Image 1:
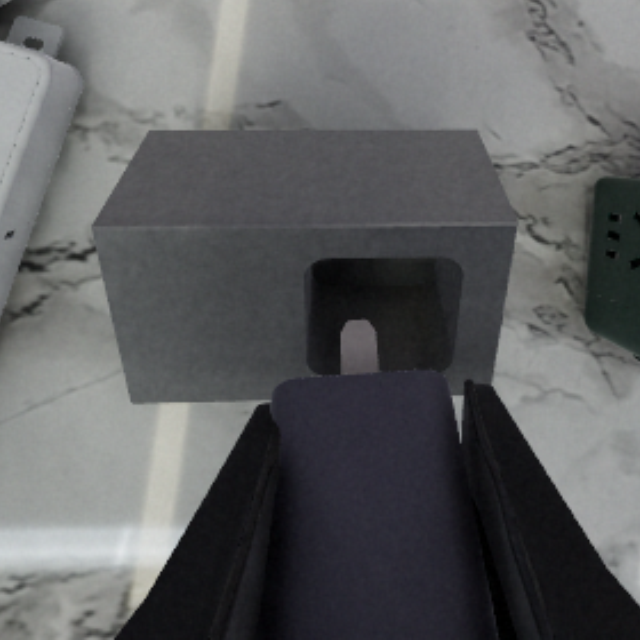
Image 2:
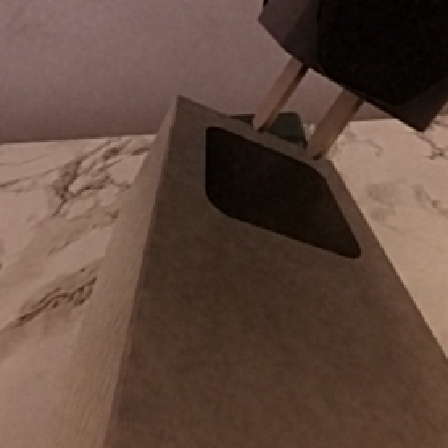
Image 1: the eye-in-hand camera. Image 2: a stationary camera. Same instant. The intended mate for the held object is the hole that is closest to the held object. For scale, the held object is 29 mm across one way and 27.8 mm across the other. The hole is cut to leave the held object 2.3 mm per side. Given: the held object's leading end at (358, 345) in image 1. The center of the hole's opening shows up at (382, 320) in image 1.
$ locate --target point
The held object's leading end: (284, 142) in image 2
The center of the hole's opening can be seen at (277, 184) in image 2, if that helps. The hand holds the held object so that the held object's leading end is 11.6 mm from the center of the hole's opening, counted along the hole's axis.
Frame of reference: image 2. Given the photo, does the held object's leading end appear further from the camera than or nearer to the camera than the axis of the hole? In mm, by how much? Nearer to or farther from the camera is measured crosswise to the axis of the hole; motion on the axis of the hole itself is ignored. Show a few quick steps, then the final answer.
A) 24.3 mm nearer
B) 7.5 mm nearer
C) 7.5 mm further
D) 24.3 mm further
Image 2: leading end at (284, 142), hole at (277, 184)
Image 1: leading end at (358, 345), hole at (382, 320)
Let g be the gap along the axis, d the offset away from image 2's camera, and s the offset to the right in image 2
s ≈ -3.1 mm
In image 2 it looks 7.2 mm out along the axis: 0.9 g + 0.43 d + 0.01 s = 7.2
In image 1 it looks -4.8 mm across the axis (right is positive): 0.86 d - 0.52 s = -4.8
Solving: g = 11.6 mm, d = -7.5 mm
Final answer: B
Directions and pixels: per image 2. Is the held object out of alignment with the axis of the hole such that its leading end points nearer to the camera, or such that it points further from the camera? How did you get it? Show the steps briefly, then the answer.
If it were straight, the held object would be seen about 70° from end-on
It's seen about 73° from end-on
Its tail end leans 73 - 70 = 3° further from the camera, so its leading end points nearer to the camera
Final answer: nearer
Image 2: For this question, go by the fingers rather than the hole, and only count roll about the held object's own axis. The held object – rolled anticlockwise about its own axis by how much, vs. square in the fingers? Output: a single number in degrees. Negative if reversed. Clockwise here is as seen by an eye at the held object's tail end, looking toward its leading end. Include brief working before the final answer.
Across its leading end, its midline runs from (253, 126) to (313, 156)
Square in the fingers, that would run from (253, 126) to (314, 156)
So it's rolled about 1° anticlockwise
Final answer: 1
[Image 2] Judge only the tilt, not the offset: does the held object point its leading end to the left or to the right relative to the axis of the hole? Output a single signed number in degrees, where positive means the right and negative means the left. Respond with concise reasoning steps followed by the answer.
Leading end at (284, 142)
10 mm back along its center line: (314, 99)
If it were straight, that would be at (311, 97)
The difference has a component of 2.9 px to the right
At about 5.52 px/mm, that's 2.9 / 5.52 = 0.5 mm
Its tail end leans asin(0.5 / 10) = 3° that way, so its leading end points to the left
Final answer: -3
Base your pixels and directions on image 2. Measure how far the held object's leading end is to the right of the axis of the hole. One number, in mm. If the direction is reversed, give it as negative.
-3.1
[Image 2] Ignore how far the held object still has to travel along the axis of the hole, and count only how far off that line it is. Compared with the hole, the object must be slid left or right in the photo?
Right
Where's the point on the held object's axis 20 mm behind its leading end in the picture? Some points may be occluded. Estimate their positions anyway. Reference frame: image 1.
(364, 453)
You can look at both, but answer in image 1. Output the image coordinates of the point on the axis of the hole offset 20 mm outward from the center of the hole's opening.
(389, 406)
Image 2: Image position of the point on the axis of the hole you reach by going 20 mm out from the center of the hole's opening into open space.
(325, 106)
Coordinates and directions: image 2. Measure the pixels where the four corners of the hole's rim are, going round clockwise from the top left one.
(205, 121), (320, 169), (369, 265), (205, 208)
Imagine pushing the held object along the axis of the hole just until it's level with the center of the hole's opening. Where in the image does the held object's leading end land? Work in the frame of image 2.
(255, 190)
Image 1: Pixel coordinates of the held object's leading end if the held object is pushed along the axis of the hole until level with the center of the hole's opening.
(357, 299)
